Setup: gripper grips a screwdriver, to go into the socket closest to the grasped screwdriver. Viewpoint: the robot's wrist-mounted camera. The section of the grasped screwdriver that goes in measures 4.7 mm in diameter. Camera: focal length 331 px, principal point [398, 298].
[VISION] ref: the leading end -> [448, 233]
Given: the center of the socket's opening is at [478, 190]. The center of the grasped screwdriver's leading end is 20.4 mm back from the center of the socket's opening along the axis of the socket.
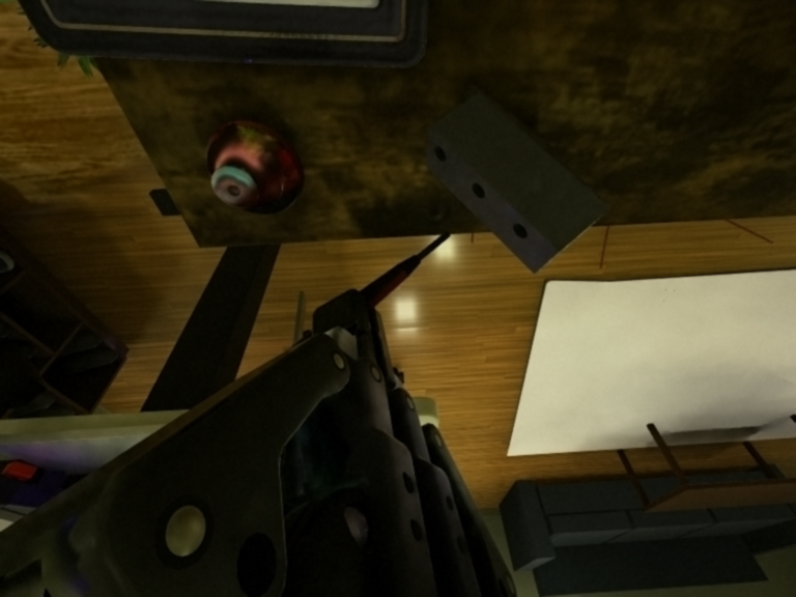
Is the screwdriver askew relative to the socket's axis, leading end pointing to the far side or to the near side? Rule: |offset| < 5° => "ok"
Near side
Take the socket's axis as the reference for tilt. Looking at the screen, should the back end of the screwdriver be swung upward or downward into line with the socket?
upward
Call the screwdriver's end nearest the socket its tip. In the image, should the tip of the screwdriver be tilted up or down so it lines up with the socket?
down
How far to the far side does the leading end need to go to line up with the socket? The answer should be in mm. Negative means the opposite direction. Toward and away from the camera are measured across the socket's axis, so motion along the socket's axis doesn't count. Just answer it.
-2.7
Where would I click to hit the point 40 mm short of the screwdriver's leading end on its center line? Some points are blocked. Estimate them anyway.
[373, 295]
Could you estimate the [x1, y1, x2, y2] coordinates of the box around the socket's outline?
[472, 183, 484, 198]
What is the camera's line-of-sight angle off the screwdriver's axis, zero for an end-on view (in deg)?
75°
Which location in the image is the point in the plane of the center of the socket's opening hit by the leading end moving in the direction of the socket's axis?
[484, 205]
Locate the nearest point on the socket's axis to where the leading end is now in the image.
[441, 219]
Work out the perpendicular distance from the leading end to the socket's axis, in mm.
6.8 mm
